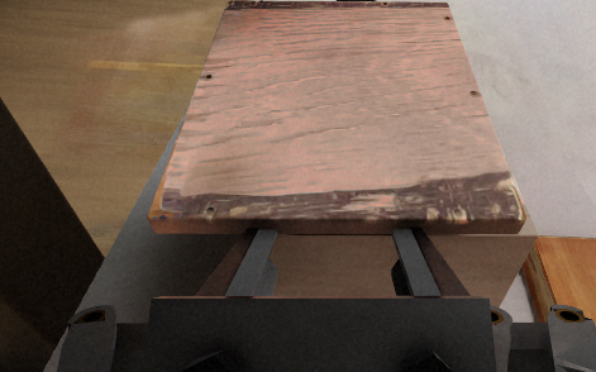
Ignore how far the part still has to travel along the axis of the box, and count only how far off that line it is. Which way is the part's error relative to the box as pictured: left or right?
Left

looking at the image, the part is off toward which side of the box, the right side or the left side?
the left side

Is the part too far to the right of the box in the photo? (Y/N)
N

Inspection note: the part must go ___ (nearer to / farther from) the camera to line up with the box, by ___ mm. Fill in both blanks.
Farther from, 23.7 mm

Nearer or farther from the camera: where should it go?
farther

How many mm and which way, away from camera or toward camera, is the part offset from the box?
23.7 mm toward the camera.

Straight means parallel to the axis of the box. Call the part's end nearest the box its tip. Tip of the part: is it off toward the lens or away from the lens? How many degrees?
Away from the lens, 4°
